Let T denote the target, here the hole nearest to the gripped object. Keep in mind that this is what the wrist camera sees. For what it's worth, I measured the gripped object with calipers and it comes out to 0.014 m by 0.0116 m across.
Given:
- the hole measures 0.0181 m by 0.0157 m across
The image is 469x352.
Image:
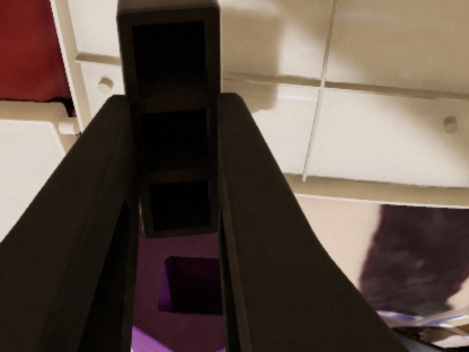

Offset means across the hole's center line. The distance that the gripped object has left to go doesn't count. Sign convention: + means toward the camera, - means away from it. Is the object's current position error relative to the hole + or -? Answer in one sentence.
The error is +.
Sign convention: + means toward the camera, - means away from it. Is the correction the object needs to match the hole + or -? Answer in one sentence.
The correction is -.
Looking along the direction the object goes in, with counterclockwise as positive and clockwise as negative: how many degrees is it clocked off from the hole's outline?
11°
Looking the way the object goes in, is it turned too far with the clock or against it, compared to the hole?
Against it
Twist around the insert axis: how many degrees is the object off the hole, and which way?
11°, counterclockwise
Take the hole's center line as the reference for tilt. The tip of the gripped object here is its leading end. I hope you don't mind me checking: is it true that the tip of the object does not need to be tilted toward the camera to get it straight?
Yes
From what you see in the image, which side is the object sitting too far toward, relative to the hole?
The left
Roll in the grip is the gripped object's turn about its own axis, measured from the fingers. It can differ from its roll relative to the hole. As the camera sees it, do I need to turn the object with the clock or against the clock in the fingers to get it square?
with
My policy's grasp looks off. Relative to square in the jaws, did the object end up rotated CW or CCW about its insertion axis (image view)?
CCW
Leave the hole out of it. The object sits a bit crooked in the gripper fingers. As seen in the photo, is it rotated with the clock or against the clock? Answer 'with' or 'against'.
against
